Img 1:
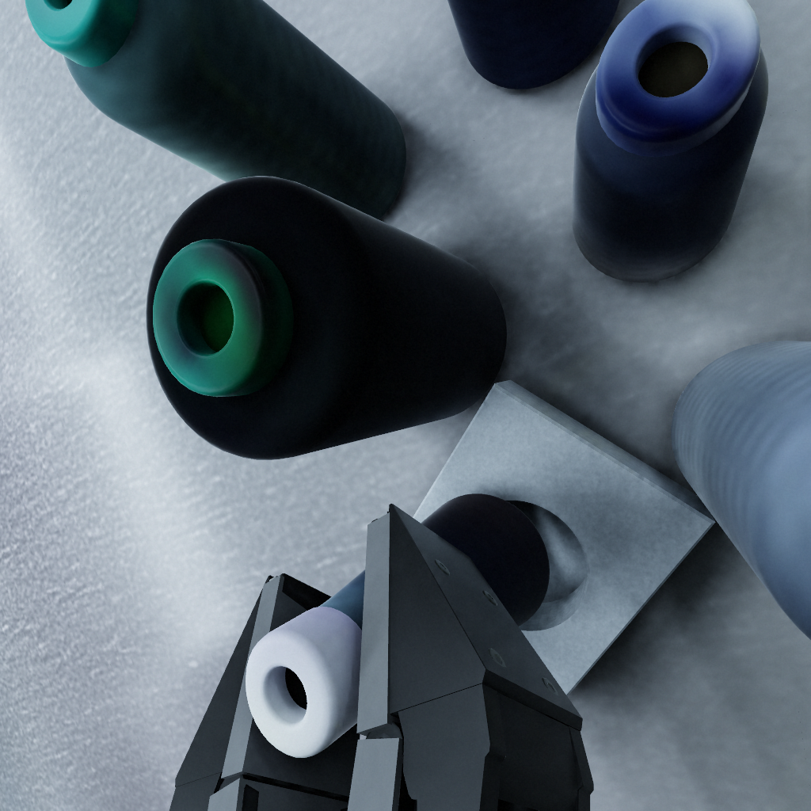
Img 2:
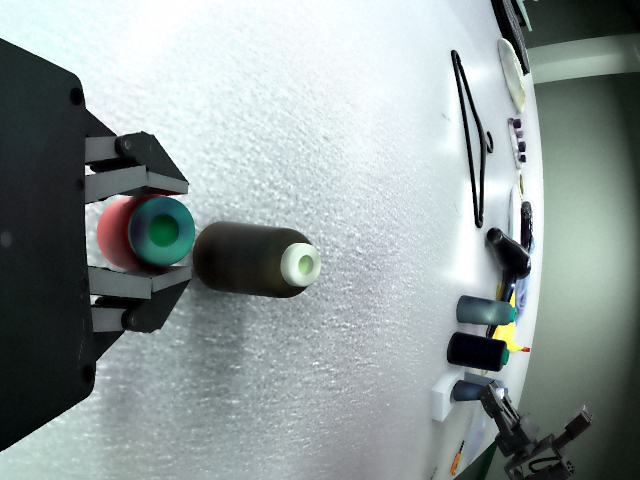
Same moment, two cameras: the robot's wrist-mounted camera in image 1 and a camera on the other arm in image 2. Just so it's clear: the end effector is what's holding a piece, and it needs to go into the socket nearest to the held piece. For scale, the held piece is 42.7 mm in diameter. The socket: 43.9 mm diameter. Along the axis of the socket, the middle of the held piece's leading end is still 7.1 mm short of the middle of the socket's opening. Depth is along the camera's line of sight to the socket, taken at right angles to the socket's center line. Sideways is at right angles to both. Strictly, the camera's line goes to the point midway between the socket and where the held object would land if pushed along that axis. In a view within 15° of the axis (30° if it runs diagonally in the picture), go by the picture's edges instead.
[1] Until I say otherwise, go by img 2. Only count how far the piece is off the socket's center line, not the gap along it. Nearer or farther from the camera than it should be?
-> nearer
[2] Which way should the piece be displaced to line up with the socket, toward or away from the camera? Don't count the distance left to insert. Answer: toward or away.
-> away
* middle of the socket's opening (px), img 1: (517, 565)
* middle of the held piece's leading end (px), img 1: (484, 559)
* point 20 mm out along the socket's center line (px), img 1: (503, 592)
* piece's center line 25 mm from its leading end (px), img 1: (452, 581)
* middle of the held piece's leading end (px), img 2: (457, 390)
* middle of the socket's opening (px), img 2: (454, 392)
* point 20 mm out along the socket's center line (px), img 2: (463, 395)
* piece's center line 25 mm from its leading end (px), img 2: (469, 391)
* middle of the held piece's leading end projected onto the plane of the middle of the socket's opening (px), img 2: (454, 389)
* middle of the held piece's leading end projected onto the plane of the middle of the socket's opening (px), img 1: (489, 551)
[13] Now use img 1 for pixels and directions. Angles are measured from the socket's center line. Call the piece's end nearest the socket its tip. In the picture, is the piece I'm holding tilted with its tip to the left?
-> No
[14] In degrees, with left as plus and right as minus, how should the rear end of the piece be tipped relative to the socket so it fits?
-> -8°
